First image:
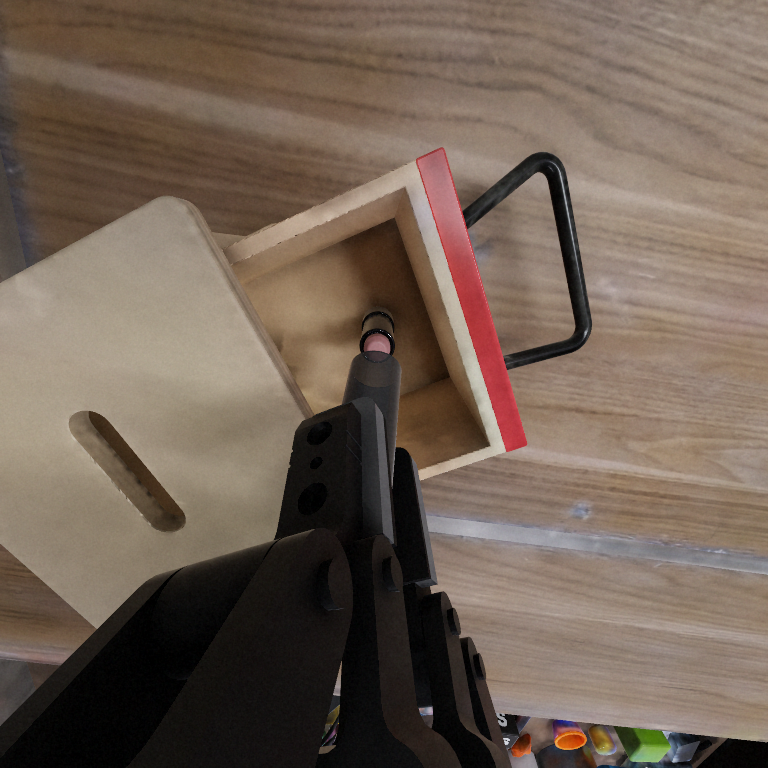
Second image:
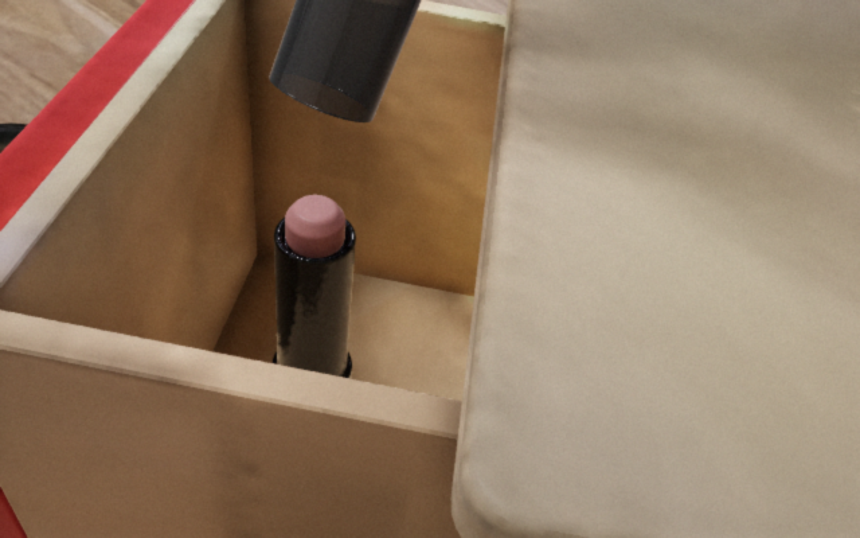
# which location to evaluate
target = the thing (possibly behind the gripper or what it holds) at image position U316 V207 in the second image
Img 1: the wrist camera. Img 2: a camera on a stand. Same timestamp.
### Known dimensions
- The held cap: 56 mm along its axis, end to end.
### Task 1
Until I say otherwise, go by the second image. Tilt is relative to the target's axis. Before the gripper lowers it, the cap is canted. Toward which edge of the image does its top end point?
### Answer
Right
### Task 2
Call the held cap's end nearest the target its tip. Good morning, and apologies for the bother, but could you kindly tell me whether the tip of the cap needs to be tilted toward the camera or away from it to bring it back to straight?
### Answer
Away
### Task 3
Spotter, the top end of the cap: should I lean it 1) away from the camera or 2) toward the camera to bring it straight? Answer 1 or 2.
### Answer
2
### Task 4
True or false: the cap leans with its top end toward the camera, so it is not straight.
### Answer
False
